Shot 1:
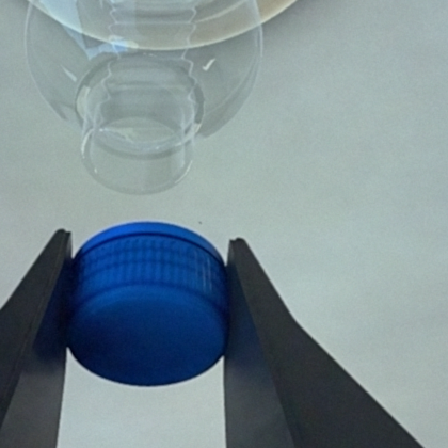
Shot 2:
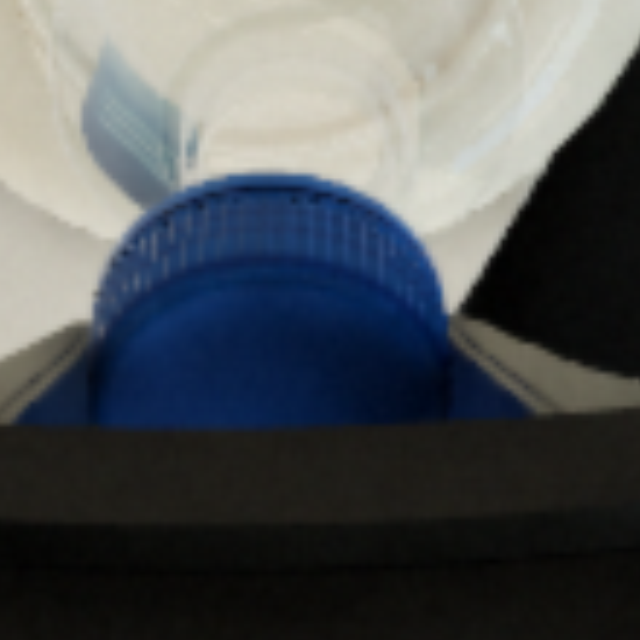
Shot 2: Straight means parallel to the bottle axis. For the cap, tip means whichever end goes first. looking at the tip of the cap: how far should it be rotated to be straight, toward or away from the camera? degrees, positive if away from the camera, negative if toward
+6°

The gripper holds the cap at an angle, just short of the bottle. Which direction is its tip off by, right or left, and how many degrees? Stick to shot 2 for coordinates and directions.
Right, 2 degrees

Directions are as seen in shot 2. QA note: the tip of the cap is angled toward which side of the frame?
Right

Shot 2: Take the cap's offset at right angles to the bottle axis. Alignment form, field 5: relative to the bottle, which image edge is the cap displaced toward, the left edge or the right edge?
Left edge

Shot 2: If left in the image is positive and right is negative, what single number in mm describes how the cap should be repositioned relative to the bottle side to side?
-3.8 mm

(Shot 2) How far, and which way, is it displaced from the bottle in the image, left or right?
3.8 mm left

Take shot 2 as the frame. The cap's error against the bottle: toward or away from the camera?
Toward

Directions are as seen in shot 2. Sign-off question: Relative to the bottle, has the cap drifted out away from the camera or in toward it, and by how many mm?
In toward the camera, 1.1 mm

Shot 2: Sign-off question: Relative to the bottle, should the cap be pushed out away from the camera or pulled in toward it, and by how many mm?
Out away from the camera, 1.1 mm
